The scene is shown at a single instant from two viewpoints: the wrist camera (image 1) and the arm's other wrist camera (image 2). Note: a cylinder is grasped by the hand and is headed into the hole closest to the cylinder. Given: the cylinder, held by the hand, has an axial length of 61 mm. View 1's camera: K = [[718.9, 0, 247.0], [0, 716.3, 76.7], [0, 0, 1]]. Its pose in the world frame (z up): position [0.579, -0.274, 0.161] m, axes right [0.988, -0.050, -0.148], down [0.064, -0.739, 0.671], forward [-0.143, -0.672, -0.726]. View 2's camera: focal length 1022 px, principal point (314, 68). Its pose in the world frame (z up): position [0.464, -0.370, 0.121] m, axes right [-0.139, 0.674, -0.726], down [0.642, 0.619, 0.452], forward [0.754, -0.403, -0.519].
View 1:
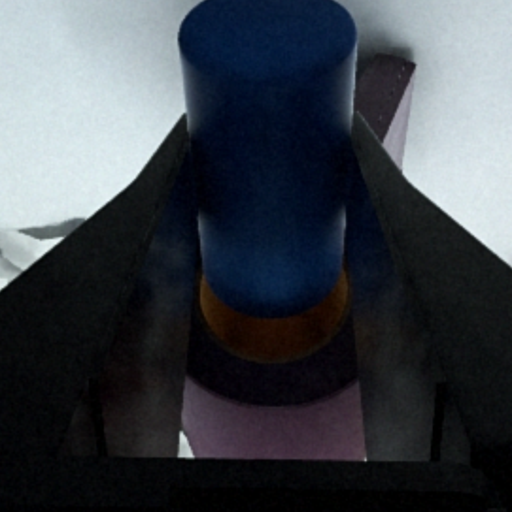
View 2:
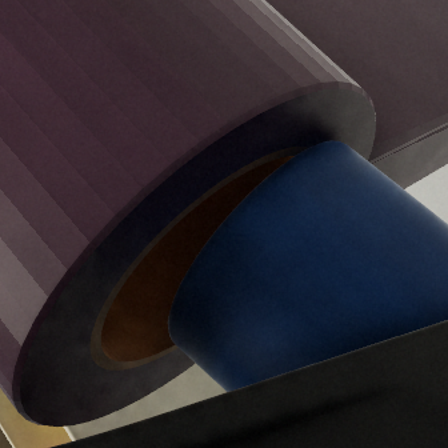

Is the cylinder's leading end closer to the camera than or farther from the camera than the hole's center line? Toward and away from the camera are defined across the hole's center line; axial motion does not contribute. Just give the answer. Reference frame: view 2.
Farther
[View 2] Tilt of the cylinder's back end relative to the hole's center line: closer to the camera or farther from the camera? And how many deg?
2° farther
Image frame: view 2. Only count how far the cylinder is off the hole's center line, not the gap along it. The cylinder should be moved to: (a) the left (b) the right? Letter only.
a
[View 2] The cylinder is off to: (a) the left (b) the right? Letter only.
b
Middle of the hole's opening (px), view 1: (273, 287)
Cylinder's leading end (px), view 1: (272, 262)
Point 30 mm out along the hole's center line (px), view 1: (269, 199)
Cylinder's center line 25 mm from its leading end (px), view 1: (271, 180)
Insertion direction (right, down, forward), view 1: [0.05, 0.74, 0.67]
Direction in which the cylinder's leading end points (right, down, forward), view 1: [0.03, 0.80, 0.60]
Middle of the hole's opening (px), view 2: (215, 262)
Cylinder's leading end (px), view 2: (259, 239)
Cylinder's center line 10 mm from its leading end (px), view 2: (324, 296)
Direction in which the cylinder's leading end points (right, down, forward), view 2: [-0.74, -0.58, 0.35]
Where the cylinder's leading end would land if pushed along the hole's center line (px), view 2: (252, 232)
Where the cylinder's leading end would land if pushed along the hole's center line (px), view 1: (272, 265)
